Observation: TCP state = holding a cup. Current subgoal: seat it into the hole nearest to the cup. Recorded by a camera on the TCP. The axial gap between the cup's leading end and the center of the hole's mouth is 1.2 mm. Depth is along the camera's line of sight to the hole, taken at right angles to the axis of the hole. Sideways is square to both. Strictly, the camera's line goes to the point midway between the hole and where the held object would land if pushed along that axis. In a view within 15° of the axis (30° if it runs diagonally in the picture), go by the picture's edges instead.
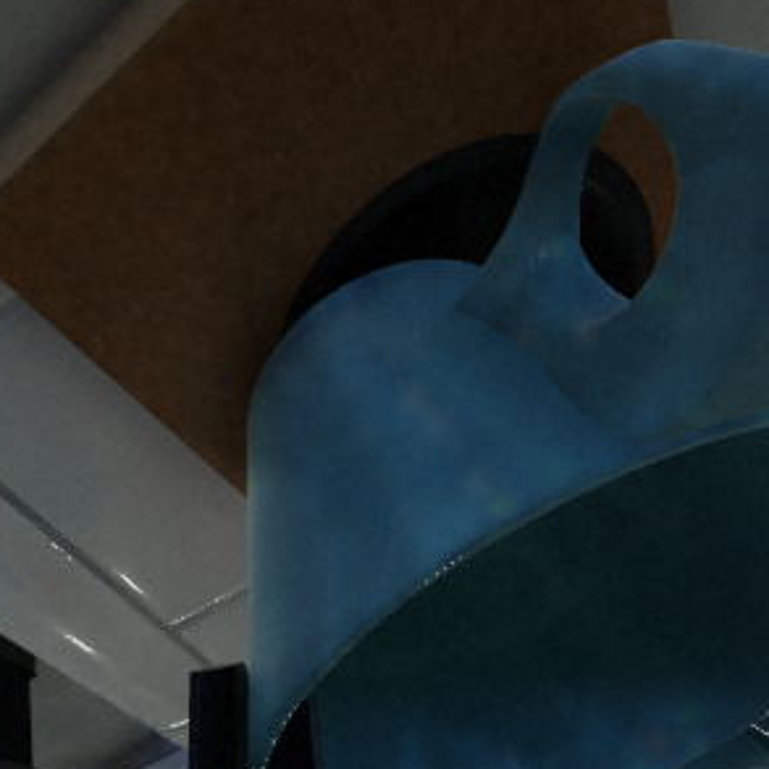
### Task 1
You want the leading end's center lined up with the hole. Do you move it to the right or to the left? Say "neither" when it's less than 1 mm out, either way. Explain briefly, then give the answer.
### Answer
Leading end at (388, 402), hole at (465, 357)
Gap along the axis ≈ 1.2 mm
Pushed straight in, it lands at (386, 399)
Its miss has a component of 87.7 px to the left
Scale that way ≈ 5.11 px/mm
Offset = 87.7 / 5.11 = 17.2 mm
Final answer: right
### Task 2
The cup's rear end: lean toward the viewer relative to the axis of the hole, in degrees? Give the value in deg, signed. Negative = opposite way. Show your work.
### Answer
If it were straight, the cup would be seen about 42° from end-on
It's seen about 43° from end-on
Its rear end leans 43 - 42 = 1° away from the viewer, so its leading end points toward the viewer
Final answer: -1
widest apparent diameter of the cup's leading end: 307 px
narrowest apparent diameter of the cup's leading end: 220 px
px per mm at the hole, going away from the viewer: 3.6
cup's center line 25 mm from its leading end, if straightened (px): (440, 478)
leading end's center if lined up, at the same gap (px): (467, 360)
